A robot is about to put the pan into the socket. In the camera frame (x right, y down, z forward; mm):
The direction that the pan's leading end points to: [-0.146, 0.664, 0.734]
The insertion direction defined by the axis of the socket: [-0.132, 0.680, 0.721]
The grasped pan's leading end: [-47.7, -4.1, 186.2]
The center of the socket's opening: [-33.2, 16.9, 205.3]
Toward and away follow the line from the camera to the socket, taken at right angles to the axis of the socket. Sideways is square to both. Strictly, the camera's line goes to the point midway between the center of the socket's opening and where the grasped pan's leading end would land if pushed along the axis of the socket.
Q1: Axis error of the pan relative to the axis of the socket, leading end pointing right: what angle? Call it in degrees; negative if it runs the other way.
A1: -1
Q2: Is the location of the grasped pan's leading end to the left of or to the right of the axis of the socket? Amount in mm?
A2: left, 17.5 mm
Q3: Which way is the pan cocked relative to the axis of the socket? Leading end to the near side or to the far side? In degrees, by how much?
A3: far side, 1°
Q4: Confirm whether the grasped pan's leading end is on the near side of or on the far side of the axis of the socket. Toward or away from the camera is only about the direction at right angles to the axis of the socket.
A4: far side
